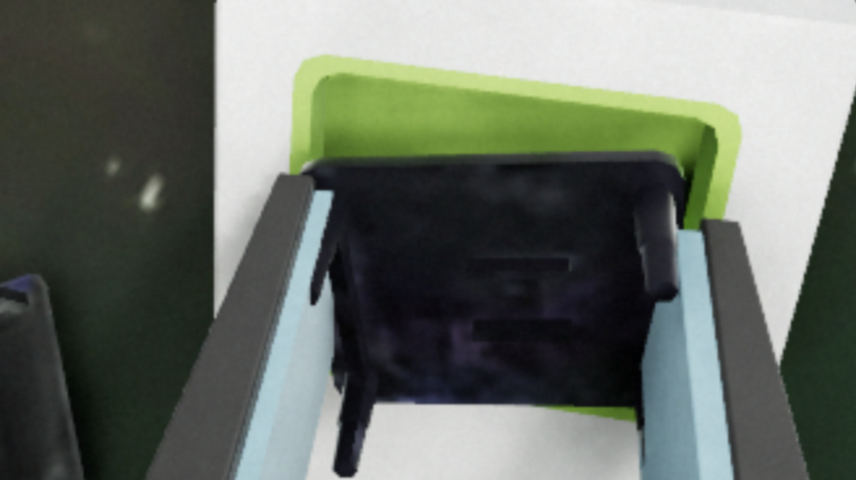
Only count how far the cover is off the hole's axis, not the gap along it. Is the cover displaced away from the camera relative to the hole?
Yes
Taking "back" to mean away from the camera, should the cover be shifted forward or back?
forward
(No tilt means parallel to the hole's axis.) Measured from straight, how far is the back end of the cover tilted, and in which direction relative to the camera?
8°, away from the camera
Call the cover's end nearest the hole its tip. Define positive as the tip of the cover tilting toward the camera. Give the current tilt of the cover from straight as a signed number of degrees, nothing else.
8
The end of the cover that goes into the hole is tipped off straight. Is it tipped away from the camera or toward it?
toward
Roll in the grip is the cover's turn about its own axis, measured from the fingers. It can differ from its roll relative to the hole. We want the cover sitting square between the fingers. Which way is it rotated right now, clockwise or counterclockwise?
Right now it's rotated counterclockwise, by 9°.
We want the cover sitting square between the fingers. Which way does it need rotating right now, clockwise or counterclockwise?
It needs rotating clockwise, by 9°.
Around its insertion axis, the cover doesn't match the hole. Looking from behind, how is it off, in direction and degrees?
Counter-clockwise by 10°
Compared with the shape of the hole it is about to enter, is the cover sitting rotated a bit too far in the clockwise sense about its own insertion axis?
No
